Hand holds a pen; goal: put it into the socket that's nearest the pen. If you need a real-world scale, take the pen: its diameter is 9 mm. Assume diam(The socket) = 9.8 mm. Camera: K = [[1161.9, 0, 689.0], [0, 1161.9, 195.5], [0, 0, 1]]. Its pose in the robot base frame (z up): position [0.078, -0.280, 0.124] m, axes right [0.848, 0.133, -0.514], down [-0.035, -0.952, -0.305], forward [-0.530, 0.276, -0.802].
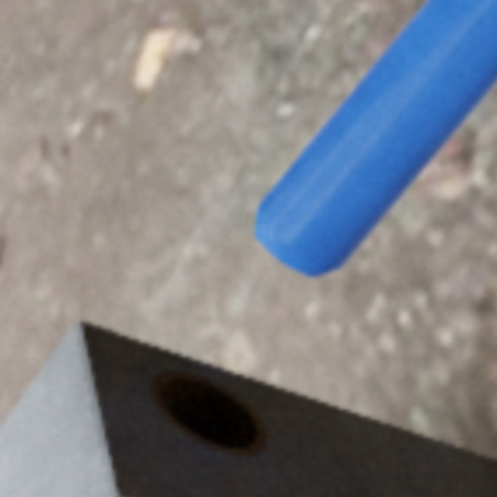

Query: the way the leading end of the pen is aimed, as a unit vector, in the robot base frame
[-0.59, -0.80, 0.07]
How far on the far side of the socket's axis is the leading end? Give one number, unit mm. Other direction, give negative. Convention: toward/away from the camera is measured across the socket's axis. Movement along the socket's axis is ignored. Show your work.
Leading end at [287, 252], socket at [210, 412]
Gap along the axis ≈ 17.9 mm
Pushed straight in, it lands at [174, 407]
Its miss has a component of 14.1 px closer to the camera
Scale that way ≈ 5.22 px/mm
Offset = 14.1 / 5.22 = 2.7 mm
Answer: -2.7
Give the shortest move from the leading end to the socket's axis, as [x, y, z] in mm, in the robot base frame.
[-0.1, 0.1, -4.0]
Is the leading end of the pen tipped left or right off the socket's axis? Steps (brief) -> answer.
Leading end at [287, 252]
20 mm back along its center line: [430, 80]
If it were straight, that would be at [419, 73]
The difference has a component of 13.0 px right
At about 11.68 px/mm, that's 13.0 / 11.68 = 1.1 mm
Its back end leans asin(1.1 / 20) = 3° that way, so its leading end points left
Answer: Left
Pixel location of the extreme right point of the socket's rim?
[257, 441]
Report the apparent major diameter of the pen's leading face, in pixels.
99 px
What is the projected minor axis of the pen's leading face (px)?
28 px
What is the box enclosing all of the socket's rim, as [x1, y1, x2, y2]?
[160, 378, 258, 448]
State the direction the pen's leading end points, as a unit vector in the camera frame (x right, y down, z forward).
[-0.64, 0.76, 0.04]
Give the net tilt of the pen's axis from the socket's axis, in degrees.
4°
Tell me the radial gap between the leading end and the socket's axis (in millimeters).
4.0 mm
